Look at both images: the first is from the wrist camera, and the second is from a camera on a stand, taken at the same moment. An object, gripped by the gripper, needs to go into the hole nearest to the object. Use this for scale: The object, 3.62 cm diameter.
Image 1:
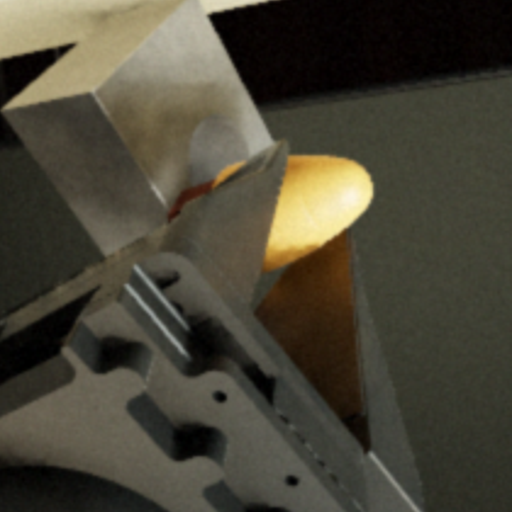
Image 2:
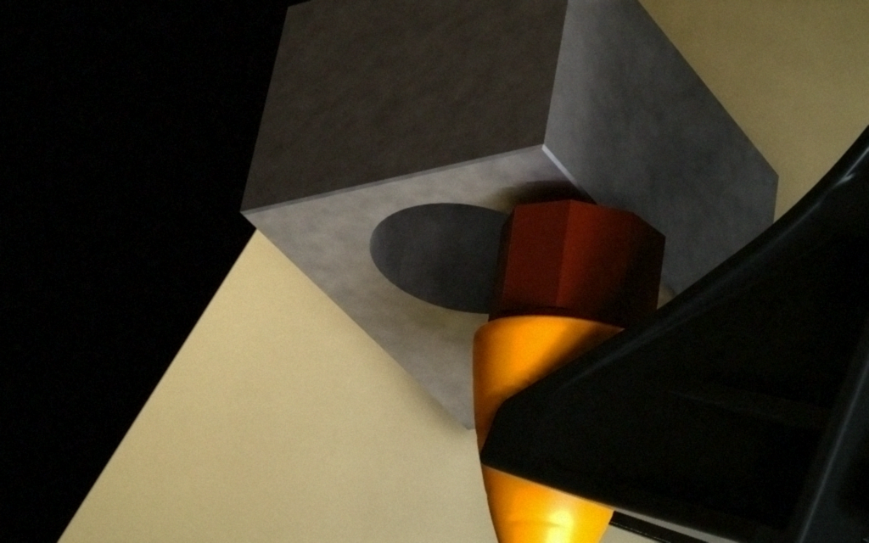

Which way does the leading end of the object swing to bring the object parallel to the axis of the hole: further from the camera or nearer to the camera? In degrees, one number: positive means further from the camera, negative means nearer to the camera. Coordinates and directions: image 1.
-4
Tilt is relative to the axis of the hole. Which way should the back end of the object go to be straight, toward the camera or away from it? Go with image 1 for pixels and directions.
Away from the camera, by 4°.
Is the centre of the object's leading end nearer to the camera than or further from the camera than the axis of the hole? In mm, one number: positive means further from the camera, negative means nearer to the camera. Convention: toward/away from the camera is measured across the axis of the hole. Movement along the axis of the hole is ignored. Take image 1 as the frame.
-18.6
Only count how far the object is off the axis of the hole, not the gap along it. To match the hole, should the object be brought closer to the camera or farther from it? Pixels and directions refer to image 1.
Farther
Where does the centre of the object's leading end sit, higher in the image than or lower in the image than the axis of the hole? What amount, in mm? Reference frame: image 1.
lower, 25.1 mm
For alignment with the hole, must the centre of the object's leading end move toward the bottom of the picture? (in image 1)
no
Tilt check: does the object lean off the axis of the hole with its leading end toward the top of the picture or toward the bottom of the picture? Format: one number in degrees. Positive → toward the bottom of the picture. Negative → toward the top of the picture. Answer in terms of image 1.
13
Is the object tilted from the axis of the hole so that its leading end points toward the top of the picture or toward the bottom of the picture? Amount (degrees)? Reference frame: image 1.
down, 13°
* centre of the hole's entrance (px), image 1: (221,163)
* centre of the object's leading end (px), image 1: (198,232)
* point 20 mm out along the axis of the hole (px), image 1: (263,160)
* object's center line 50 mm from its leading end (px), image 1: (312,196)
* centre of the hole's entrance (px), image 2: (467,260)
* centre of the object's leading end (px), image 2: (583,229)
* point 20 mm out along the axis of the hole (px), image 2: (451,345)
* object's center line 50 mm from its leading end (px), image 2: (552,480)
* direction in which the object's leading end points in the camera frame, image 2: [0.13, -0.94, 0.31]
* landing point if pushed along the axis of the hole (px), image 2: (585,215)
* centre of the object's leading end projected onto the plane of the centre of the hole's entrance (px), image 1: (192,232)
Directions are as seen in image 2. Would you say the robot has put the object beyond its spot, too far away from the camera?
No
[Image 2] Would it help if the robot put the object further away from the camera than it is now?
Yes
